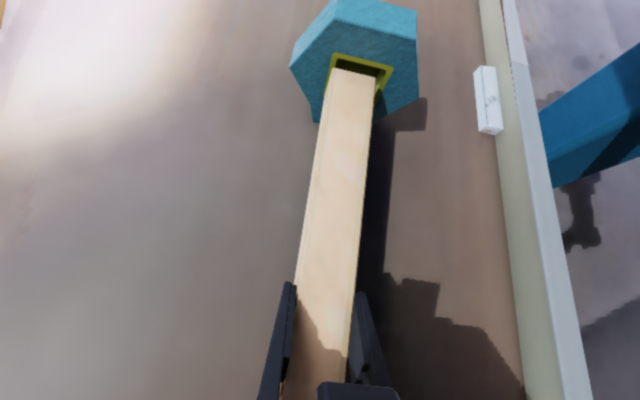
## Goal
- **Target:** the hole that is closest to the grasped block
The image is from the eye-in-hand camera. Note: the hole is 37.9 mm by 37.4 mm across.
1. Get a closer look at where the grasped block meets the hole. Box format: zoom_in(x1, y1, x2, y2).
zoom_in(210, 40, 440, 270)
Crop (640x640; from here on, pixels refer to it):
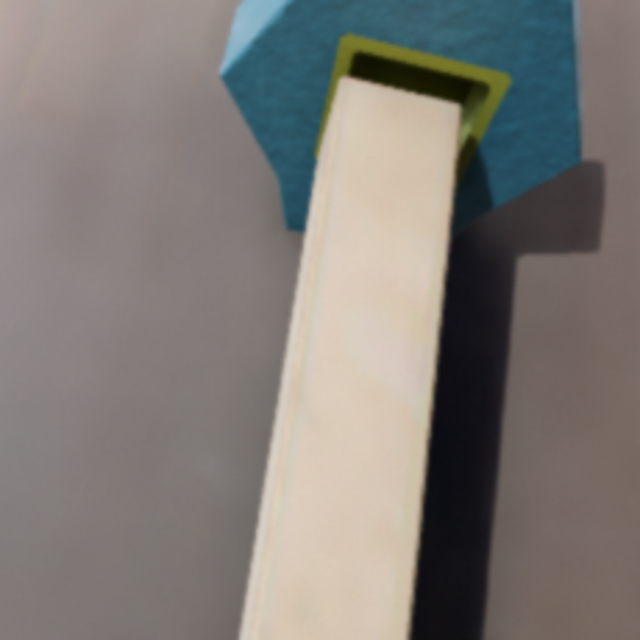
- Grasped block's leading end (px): [386, 131]
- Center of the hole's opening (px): [404, 121]
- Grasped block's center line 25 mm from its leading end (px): [375, 207]
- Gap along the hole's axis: 4 mm
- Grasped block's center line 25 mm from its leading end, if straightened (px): [375, 203]
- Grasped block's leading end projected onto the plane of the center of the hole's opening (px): [388, 119]
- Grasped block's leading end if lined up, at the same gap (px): [402, 133]

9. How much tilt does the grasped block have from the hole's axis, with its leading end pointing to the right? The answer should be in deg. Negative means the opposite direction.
-1

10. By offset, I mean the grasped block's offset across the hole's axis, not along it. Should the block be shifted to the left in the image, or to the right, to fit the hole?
It should be shifted to the right.

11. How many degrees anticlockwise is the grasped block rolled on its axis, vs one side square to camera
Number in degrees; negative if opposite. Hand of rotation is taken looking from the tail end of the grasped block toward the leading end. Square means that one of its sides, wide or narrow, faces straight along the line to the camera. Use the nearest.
-10

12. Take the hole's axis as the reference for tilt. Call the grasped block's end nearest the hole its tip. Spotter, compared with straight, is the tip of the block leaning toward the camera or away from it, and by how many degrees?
Toward the camera, 5°

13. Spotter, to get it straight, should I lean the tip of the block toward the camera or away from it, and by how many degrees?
Away from the camera, 5°
